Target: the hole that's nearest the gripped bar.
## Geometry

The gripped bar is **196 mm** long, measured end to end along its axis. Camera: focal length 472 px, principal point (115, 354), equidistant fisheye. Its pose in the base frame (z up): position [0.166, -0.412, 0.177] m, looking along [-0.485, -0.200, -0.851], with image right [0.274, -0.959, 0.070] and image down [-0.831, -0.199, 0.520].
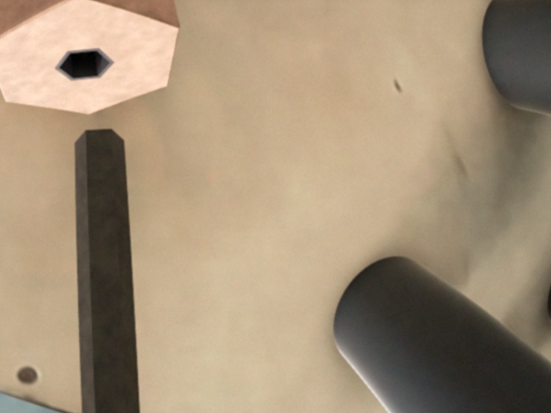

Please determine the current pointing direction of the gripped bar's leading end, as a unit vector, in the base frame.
[0.74, 0.21, -0.64]
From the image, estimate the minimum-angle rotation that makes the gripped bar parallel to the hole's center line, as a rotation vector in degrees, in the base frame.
[4, -6, 3]
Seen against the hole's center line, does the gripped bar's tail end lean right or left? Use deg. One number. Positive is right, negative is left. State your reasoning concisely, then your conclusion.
Leading end at (99, 141)
30 mm back along its center line: (105, 278)
If it were straight, that would be at (114, 282)
The difference has a component of 9.2 px left
At about 5.35 px/mm, that's 9.2 / 5.35 = 1.7 mm
Its tail end leans asin(1.7 / 30) = 3° that way, so its leading end points right
Answer: -3
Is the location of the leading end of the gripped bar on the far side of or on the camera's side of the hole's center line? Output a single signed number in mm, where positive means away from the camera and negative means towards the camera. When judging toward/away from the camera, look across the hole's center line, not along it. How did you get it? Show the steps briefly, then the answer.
Leading end at (99, 141), hole at (84, 65)
Gap along the axis ≈ 23.9 mm
Pushed straight in, it lands at (89, 52)
Its miss has a component of 11.7 px towards the camera
Scale that way ≈ 2.5 px/mm
Offset = 11.7 / 2.5 = 4.7 mm
Answer: -4.7
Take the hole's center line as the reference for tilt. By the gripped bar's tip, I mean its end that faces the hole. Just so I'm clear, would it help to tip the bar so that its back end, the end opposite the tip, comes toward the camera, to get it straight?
No
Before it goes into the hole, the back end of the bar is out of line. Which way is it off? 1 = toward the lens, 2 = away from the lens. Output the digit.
1
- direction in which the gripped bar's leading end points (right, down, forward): [-0.05, -0.99, 0.14]
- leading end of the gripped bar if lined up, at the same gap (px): (93, 151)
